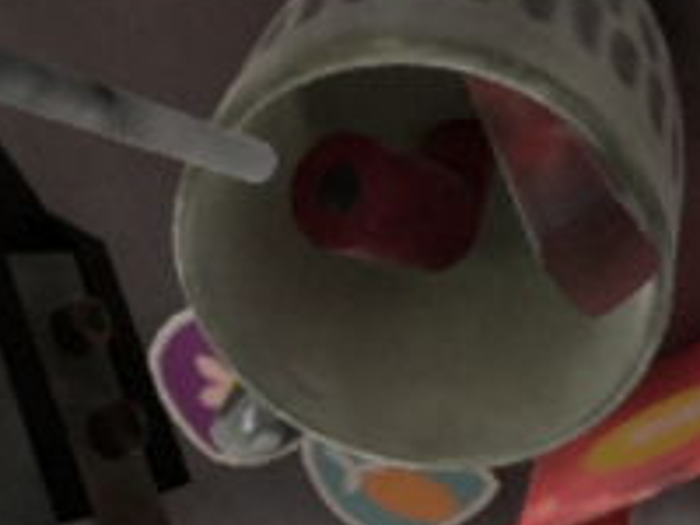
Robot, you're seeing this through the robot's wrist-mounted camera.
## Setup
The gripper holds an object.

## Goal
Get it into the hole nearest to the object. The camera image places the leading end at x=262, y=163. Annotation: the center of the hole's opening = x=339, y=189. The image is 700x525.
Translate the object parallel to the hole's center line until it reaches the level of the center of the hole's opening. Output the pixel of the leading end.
x=379, y=202

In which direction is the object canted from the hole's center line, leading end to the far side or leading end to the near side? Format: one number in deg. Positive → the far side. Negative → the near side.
1

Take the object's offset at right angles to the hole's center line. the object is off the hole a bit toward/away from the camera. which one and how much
toward, 10 mm

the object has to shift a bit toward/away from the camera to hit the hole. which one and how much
away, 10 mm

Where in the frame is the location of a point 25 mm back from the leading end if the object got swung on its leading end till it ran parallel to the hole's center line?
x=164, y=131

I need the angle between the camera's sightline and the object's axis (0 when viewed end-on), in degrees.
36

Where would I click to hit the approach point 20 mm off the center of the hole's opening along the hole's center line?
x=284, y=171

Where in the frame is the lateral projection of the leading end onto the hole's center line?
x=218, y=150

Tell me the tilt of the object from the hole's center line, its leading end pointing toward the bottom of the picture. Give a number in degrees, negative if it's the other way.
0
